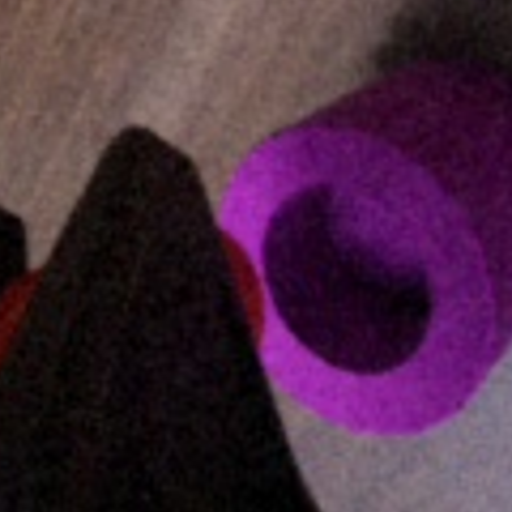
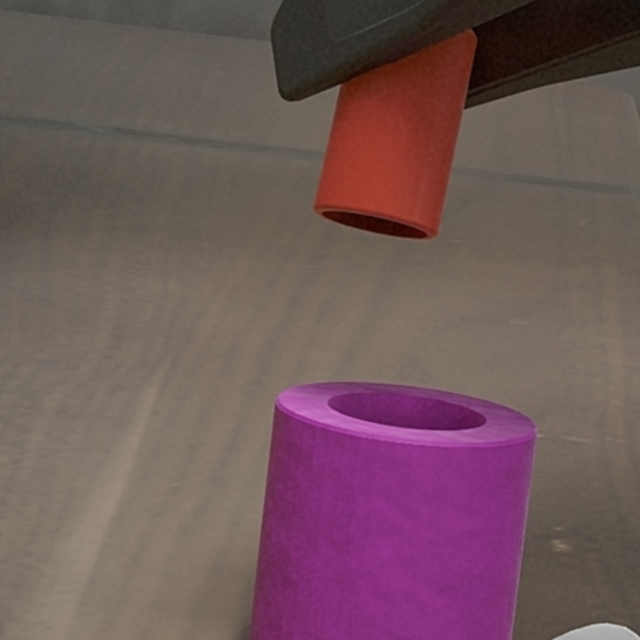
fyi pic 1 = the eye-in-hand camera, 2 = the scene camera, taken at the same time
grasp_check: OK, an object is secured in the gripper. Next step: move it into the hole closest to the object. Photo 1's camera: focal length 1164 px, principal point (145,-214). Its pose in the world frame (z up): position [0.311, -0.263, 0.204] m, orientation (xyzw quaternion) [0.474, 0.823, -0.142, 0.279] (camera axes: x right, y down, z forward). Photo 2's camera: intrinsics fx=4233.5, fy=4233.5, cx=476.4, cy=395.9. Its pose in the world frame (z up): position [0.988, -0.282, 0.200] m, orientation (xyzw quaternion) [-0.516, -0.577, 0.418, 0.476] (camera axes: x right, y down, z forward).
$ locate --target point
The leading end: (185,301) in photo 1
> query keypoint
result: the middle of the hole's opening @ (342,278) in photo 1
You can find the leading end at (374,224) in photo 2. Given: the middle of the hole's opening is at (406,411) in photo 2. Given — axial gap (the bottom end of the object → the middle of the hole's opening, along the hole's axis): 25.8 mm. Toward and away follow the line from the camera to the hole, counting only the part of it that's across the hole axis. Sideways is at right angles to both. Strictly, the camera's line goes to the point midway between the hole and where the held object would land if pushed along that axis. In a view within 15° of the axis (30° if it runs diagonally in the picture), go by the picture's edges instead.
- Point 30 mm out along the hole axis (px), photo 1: (207,387)
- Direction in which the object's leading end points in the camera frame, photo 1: [0.38, 0.18, 0.91]
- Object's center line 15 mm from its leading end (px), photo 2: (396,122)
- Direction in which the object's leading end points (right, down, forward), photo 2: [-0.21, 0.97, -0.11]
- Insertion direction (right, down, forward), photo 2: [-0.12, 0.97, 0.20]
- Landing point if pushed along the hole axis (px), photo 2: (354,402)
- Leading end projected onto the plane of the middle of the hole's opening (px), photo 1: (301,222)
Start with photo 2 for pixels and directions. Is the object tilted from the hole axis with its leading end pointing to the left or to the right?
Left
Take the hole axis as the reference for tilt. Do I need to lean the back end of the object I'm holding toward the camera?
Yes.
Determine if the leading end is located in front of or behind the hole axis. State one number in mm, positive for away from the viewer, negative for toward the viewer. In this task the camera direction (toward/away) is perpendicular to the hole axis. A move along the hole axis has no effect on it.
2
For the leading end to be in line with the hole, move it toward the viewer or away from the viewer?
Toward
